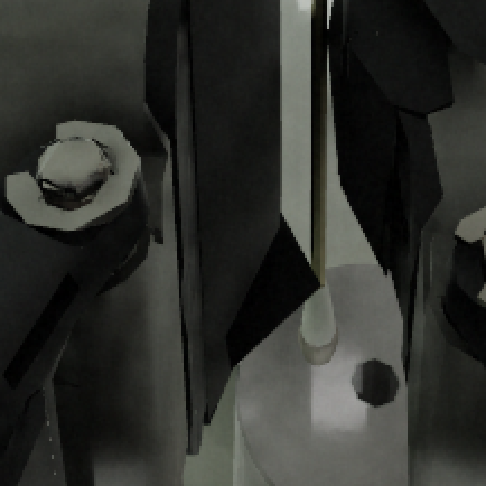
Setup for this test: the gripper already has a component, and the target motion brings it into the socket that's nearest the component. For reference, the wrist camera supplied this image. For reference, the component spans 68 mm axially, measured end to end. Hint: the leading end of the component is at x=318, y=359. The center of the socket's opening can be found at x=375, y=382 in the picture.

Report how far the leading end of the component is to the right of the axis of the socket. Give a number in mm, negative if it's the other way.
-8.2
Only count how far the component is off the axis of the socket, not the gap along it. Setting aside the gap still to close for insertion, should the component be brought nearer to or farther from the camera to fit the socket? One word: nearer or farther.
farther
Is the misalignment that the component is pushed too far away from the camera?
No
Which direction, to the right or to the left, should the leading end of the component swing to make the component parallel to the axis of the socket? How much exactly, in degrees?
Left, 3°
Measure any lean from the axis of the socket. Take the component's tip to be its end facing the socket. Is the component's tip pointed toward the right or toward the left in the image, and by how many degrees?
Toward the right, 3°
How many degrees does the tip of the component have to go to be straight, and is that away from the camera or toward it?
5°, away from the camera
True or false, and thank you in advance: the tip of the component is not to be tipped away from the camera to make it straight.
False
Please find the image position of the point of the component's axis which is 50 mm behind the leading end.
x=319, y=40
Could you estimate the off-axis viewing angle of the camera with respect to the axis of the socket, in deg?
36°
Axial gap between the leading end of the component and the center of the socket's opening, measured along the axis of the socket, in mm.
4.9 mm
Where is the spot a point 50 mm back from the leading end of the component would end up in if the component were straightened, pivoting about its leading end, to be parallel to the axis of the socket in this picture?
x=334, y=64
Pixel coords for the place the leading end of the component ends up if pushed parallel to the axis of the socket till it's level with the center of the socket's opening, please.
x=316, y=384
